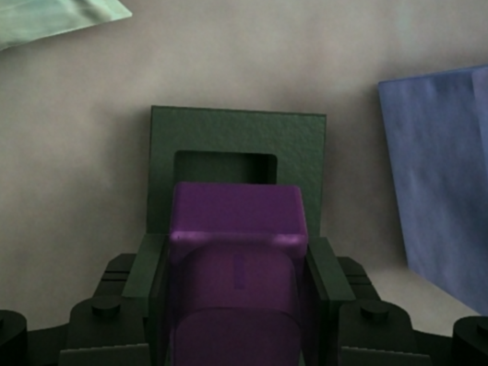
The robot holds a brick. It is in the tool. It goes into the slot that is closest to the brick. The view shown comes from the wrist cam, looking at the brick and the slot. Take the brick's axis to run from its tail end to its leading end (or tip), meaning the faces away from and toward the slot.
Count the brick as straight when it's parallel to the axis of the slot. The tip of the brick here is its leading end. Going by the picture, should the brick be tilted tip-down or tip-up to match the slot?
tip-down
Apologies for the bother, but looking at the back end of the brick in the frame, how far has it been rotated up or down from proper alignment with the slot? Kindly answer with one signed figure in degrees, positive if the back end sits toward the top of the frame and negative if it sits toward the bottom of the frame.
-29°
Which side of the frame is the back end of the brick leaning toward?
Left
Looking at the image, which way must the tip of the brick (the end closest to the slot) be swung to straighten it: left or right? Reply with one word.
left
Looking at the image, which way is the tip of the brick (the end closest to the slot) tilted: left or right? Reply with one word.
right
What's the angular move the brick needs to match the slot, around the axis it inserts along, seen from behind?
2 degrees clockwise
